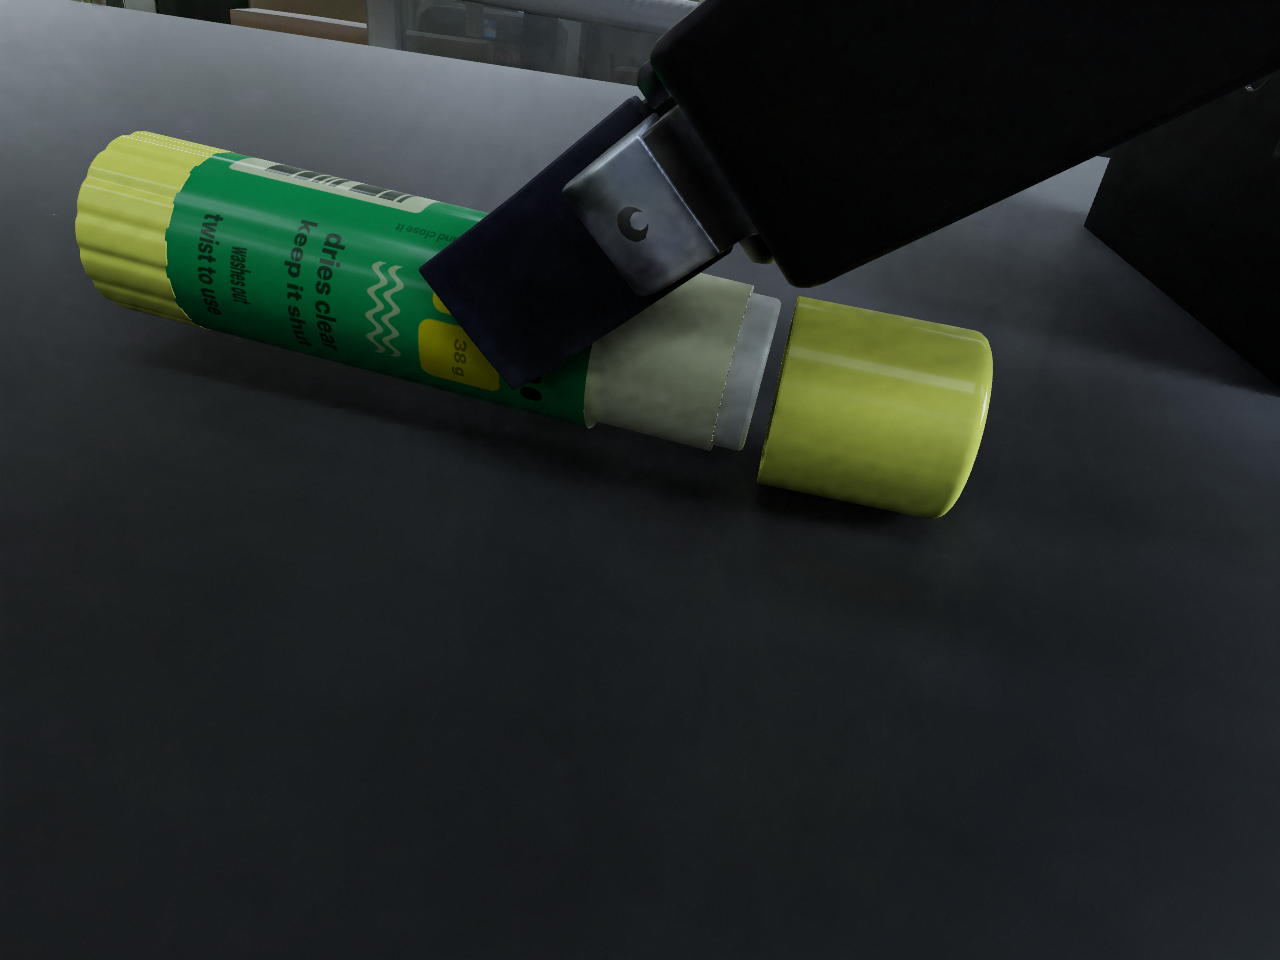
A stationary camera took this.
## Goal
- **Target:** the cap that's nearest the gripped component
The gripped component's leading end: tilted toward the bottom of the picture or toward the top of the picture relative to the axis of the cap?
Down
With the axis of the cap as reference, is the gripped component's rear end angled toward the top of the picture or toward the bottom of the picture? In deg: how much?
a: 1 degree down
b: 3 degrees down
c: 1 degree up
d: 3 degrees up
d
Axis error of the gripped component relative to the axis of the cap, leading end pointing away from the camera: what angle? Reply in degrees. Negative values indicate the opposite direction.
0
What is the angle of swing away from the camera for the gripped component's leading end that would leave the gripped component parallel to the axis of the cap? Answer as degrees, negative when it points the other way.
0
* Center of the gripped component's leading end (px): x=762, y=377
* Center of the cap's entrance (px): x=777, y=390
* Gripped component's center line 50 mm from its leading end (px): x=467, y=303
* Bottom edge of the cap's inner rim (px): x=758, y=473
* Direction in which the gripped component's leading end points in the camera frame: [0.96, 0.26, -0.10]
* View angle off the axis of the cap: 89 degrees
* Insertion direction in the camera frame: [0.97, 0.21, -0.11]
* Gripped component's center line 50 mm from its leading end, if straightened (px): x=465, y=317
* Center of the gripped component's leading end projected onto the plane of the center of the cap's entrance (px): x=779, y=380
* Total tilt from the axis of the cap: 3 degrees
